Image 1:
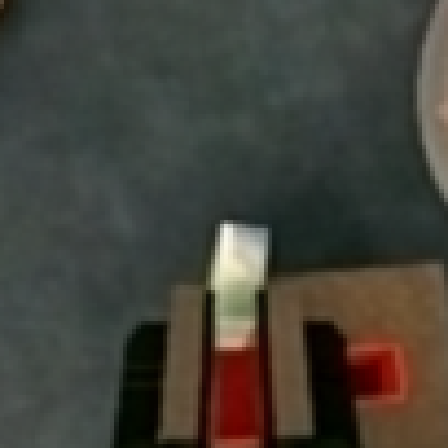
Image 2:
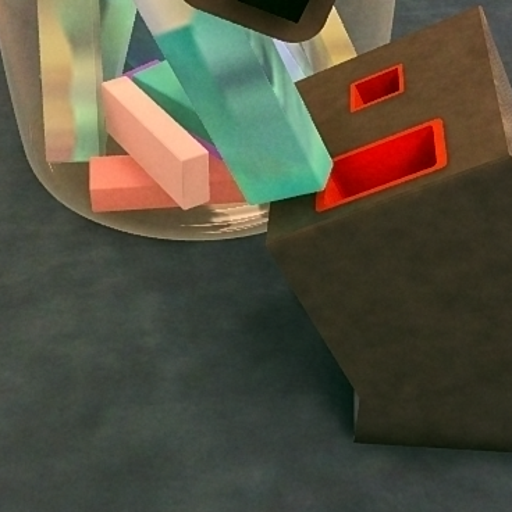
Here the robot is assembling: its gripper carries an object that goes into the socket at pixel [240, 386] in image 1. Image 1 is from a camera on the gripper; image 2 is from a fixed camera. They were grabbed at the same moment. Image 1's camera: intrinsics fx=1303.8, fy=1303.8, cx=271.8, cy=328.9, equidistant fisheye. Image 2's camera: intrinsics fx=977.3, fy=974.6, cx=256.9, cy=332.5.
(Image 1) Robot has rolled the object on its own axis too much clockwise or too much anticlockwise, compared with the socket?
clockwise
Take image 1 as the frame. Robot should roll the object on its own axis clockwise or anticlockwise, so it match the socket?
anticlockwise
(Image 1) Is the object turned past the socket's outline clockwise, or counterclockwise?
clockwise
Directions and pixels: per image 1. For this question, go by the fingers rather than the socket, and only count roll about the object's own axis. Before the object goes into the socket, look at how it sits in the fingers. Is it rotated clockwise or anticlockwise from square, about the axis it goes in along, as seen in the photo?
It's rotated clockwise from square.
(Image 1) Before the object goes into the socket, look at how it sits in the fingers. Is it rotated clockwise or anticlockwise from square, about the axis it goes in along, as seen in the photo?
It's rotated clockwise from square.
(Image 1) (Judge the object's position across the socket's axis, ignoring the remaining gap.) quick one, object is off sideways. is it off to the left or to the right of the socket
to the left
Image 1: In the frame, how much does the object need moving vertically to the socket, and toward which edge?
14 mm, toward the bottom edge
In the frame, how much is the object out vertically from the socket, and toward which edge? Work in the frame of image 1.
14 mm, toward the top edge
